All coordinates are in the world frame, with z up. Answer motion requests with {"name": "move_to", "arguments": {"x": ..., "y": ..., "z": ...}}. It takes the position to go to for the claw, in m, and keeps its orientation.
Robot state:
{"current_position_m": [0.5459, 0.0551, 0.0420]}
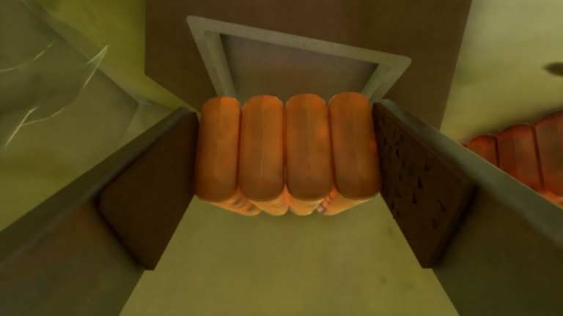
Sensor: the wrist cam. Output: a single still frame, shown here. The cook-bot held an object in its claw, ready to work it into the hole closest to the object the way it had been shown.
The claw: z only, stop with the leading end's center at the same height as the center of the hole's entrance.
{"name": "move_to", "arguments": {"x": 0.5459, "y": 0.0551, "z": 0.0293}}
